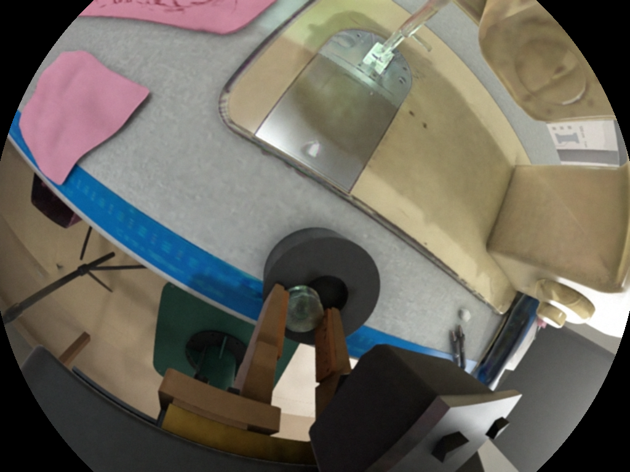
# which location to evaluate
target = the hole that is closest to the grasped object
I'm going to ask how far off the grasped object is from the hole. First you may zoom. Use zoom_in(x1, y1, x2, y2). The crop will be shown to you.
zoom_in(230, 240, 380, 390)
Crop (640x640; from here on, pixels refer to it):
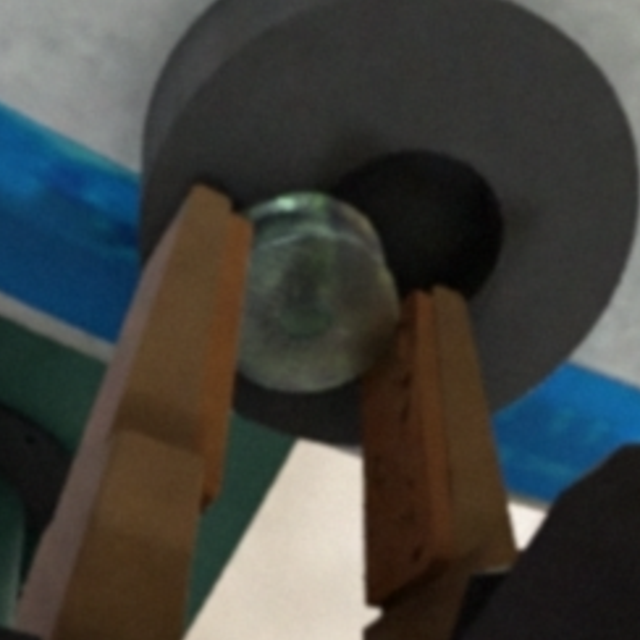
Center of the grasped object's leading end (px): [296, 269]
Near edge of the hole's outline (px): [371, 158]
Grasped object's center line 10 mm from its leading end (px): [304, 314]
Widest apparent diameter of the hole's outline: 208 px
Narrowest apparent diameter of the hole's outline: 176 px
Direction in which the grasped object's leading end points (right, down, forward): [-0.14, -0.21, 0.97]
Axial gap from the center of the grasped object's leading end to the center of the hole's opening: 2 mm
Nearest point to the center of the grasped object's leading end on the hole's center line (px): [408, 250]
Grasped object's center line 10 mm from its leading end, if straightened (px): [309, 312]
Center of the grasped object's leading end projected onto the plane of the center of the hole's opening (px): [294, 263]
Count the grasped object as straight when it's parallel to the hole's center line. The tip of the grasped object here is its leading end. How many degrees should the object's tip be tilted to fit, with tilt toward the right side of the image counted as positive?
-3.5°
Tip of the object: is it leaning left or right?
Right.
